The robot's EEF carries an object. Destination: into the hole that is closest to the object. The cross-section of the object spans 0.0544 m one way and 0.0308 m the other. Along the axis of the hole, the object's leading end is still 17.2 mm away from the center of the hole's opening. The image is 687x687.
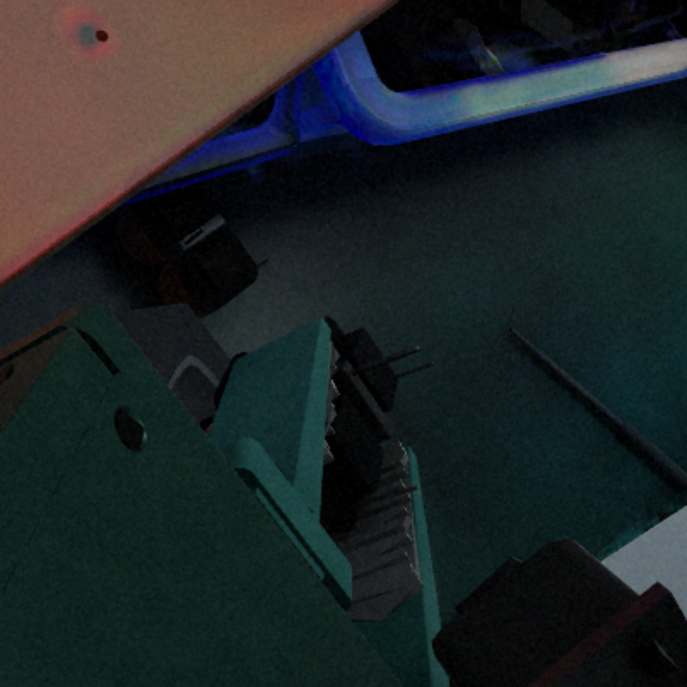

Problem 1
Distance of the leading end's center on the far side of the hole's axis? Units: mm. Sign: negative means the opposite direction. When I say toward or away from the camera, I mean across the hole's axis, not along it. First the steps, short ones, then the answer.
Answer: Leading end at (240, 448), hole at (193, 459)
Gap along the axis ≈ 17.2 mm
Pushed straight in, it lands at (189, 467)
Its miss has a component of 7.0 px closer to the camera
Scale that way ≈ 2.28 px/mm
Offset = 7.0 / 2.28 = 3.1 mm
Answer: -3.1

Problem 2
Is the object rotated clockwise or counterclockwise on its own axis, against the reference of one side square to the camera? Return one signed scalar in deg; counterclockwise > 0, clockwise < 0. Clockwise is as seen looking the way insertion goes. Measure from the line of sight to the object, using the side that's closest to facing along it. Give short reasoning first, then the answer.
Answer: Across its leading end, its midline runs from (207, 406) to (271, 489)
Square to the camera, that would run from (222, 394) to (259, 505)
So it's rolled about 32° counterclockwise
Answer: +32

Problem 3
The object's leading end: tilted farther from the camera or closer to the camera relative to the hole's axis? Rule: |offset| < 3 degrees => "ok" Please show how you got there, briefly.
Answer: If it were straight, the object would be seen about 57° from end-on
It's seen about 56° from end-on
Its rear end leans 57 - 56 = 1° closer to the camera, so its leading end points farther from the camera
Answer: ok

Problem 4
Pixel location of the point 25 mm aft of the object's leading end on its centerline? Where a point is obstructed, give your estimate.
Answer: (322, 420)

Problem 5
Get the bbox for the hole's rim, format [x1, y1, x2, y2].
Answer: [127, 366, 245, 568]

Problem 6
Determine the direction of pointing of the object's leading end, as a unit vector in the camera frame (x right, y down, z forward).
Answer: [-0.79, 0.38, 0.48]

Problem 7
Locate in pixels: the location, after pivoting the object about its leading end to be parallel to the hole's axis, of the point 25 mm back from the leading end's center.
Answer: (322, 418)
